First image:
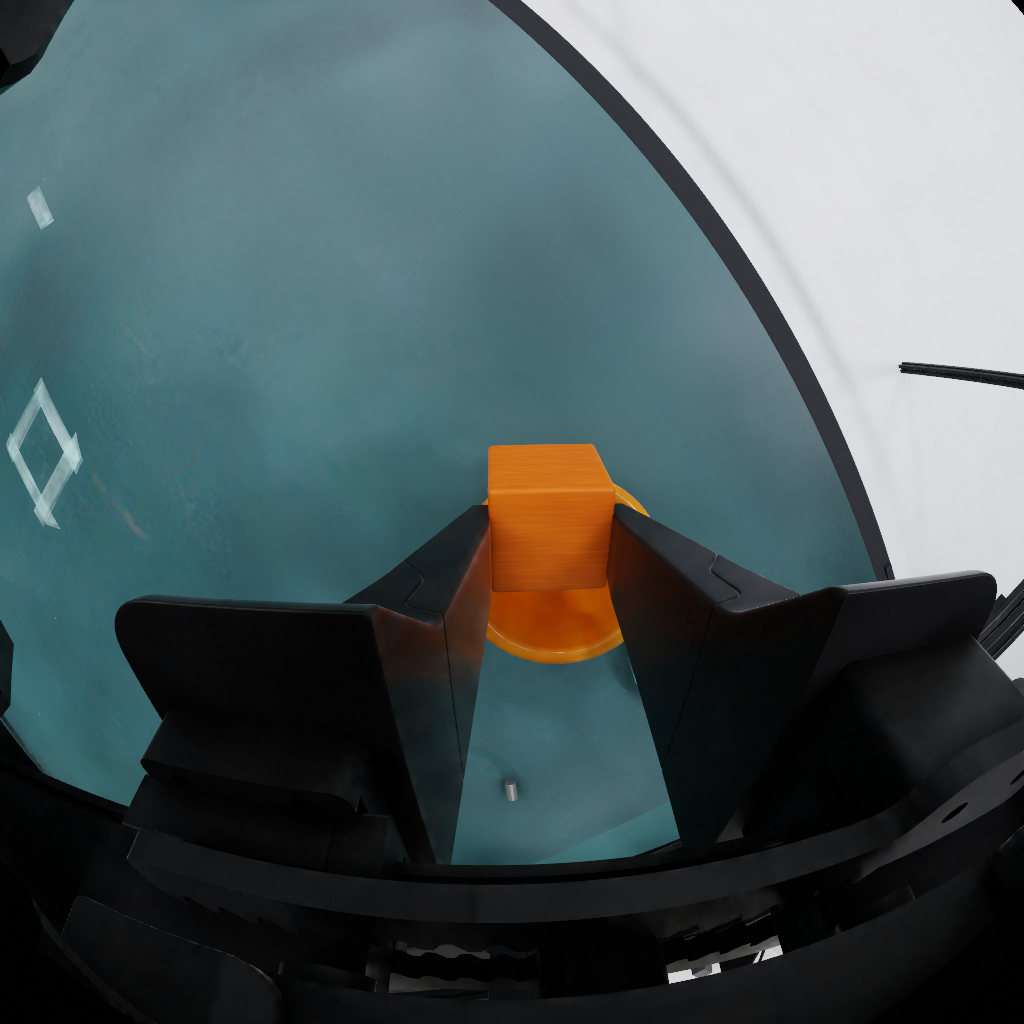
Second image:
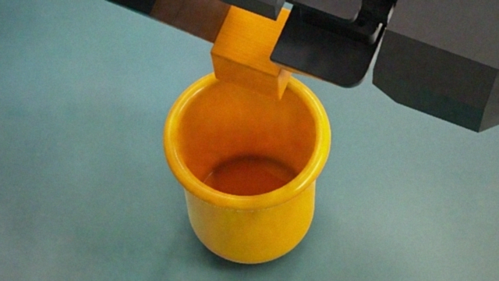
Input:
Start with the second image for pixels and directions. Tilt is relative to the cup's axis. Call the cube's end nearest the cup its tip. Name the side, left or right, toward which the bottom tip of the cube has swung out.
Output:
right

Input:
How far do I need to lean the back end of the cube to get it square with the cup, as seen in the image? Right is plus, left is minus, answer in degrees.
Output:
2°

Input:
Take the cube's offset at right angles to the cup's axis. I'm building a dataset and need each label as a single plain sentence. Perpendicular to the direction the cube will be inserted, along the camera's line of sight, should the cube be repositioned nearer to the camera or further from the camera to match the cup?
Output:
It should be repositioned nearer to the camera.

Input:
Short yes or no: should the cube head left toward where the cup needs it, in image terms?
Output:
Yes

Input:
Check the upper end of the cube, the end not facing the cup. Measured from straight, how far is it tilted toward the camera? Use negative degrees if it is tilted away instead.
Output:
12°

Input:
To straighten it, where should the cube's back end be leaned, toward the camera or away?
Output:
It should be leaned away from the camera.
